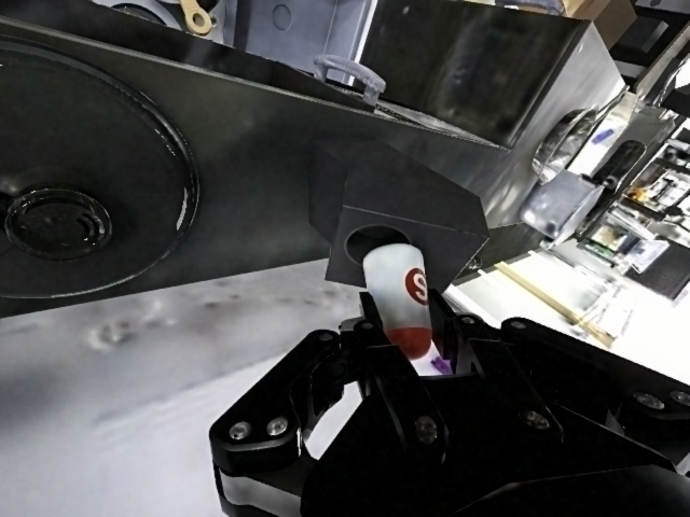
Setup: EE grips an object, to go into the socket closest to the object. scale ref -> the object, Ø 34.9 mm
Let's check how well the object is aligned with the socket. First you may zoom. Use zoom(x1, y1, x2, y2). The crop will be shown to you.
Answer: zoom(330, 170, 510, 350)
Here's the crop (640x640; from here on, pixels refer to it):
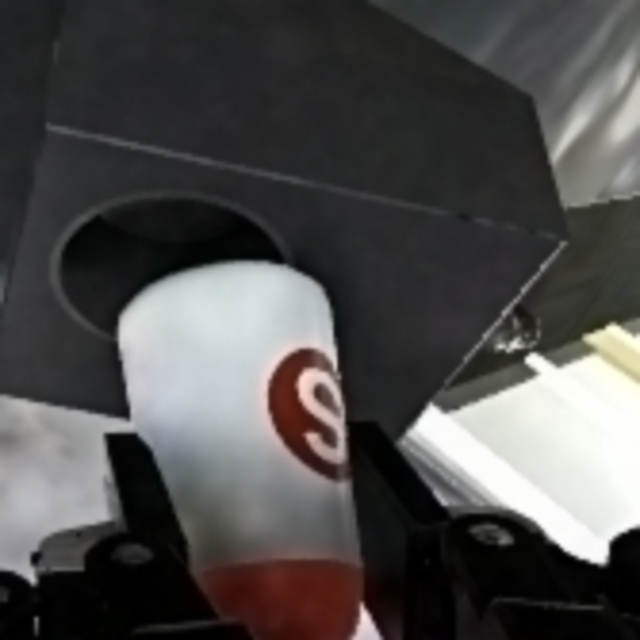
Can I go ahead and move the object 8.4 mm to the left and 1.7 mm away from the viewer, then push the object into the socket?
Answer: Not yet. Tilt the object's rear end 8.5° to the left and 13.4° toward the viewer, pivoting on its leading end. Then make that move, and slide it straight in.
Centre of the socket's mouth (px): [170, 279]
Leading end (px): [219, 304]
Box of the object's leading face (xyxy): [120, 255, 319, 347]
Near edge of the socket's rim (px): [171, 197]
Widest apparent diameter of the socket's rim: 227 px
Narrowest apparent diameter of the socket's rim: 150 px
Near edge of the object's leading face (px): [227, 255]
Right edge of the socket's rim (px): [285, 282]
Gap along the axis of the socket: 6.9 mm
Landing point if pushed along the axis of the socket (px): [220, 274]
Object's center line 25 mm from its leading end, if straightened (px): [218, 430]
